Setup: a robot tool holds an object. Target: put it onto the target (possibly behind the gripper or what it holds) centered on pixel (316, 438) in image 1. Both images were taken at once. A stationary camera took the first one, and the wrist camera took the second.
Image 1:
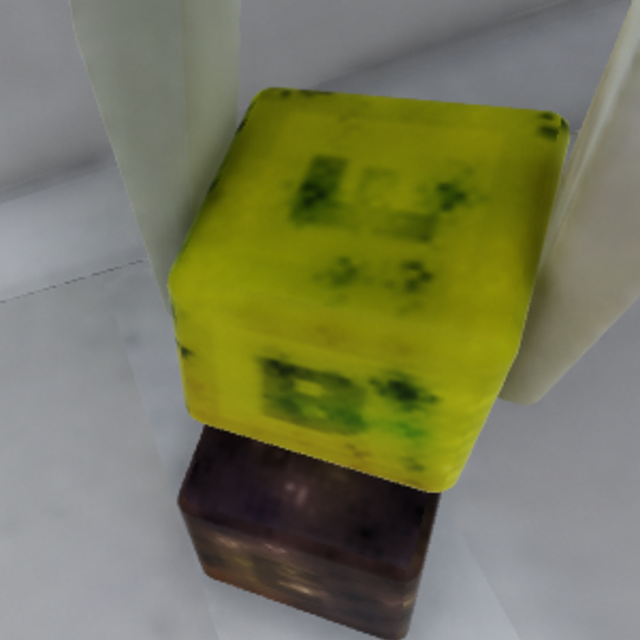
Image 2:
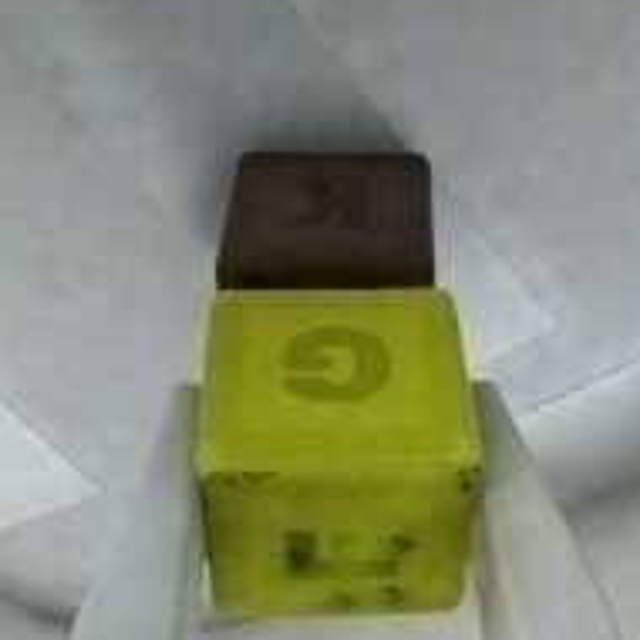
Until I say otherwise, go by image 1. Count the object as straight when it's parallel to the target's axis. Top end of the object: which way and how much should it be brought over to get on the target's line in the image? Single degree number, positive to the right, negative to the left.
-4°

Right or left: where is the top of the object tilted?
right

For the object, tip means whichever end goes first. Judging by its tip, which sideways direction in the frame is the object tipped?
Left

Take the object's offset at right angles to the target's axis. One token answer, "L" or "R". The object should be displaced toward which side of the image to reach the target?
L

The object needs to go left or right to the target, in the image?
Left

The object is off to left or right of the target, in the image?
Right

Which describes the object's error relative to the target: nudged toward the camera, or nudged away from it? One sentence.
It's nudged away from the camera.
